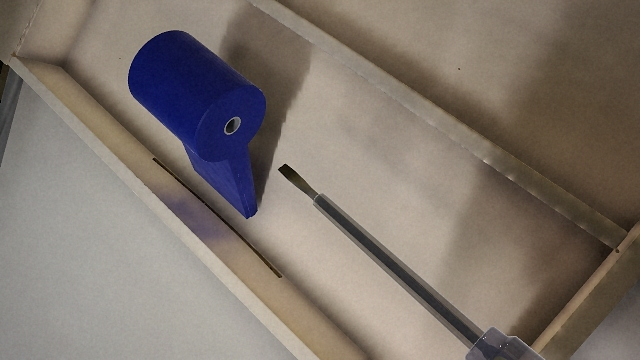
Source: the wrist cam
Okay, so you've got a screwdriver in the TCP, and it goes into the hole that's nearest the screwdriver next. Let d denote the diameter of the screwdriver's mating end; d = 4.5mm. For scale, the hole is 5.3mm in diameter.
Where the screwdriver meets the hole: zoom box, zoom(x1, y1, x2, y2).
zoom(170, 50, 420, 300)
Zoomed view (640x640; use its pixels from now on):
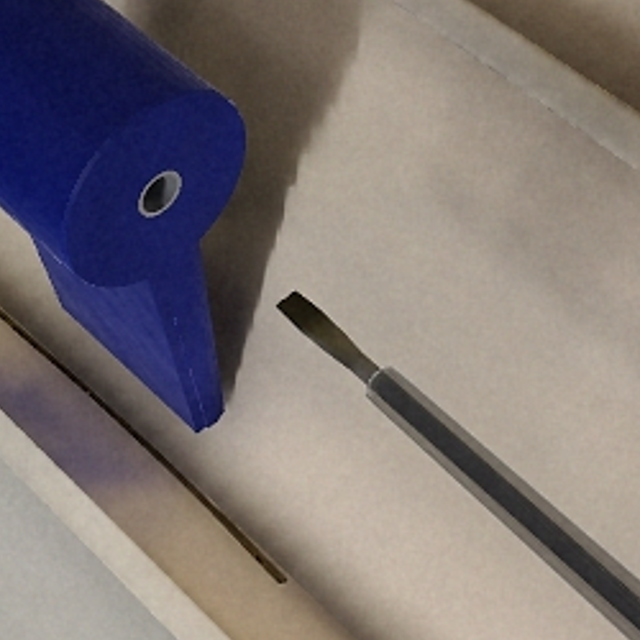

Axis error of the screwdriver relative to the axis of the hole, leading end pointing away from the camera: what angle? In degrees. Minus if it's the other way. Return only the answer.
2

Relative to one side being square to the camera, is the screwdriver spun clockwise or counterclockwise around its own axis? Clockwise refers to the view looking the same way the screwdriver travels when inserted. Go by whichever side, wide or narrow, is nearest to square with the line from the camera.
clockwise

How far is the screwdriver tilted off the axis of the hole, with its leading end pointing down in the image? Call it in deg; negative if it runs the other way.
-1

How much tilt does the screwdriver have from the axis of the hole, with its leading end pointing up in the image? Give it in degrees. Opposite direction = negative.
1

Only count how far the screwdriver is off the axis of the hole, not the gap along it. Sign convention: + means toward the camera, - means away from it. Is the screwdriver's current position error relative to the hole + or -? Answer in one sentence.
The error is +.

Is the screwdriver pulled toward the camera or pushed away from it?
pulled
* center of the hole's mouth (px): [160, 193]
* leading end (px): [285, 298]
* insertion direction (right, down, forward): [-0.71, -0.59, 0.39]
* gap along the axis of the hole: 25.2 mm
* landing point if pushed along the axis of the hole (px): [134, 170]
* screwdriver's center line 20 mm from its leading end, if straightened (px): [421, 413]
